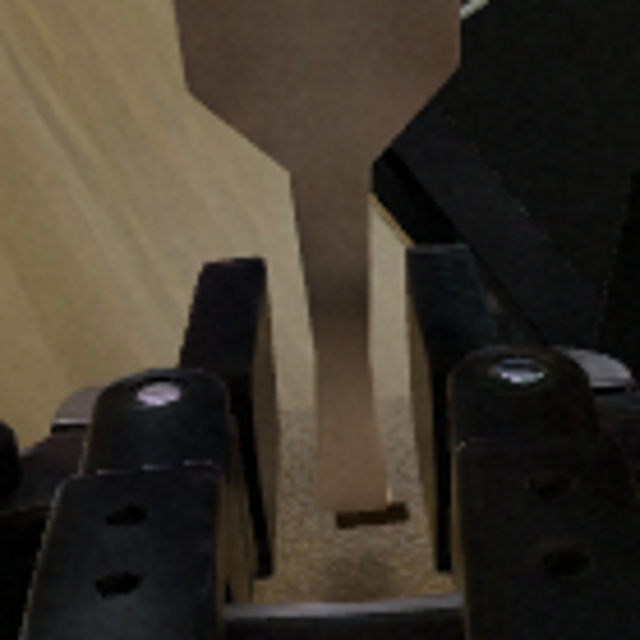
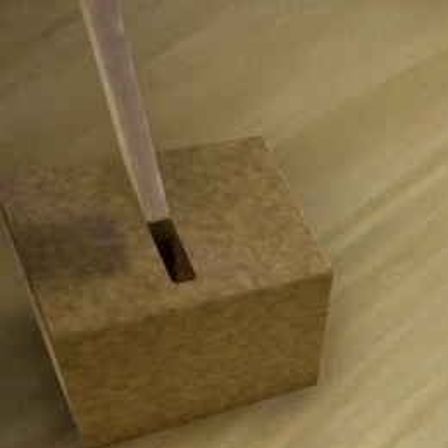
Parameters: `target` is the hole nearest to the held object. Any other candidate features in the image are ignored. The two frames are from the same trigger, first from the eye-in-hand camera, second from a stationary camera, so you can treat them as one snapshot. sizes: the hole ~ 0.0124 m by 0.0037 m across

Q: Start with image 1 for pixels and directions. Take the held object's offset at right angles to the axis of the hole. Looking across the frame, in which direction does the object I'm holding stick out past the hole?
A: To the left.

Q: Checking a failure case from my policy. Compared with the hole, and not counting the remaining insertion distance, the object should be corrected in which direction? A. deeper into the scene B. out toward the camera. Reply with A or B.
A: A

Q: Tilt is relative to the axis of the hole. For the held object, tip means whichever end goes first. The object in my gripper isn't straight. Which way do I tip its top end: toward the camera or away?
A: Away from the camera.
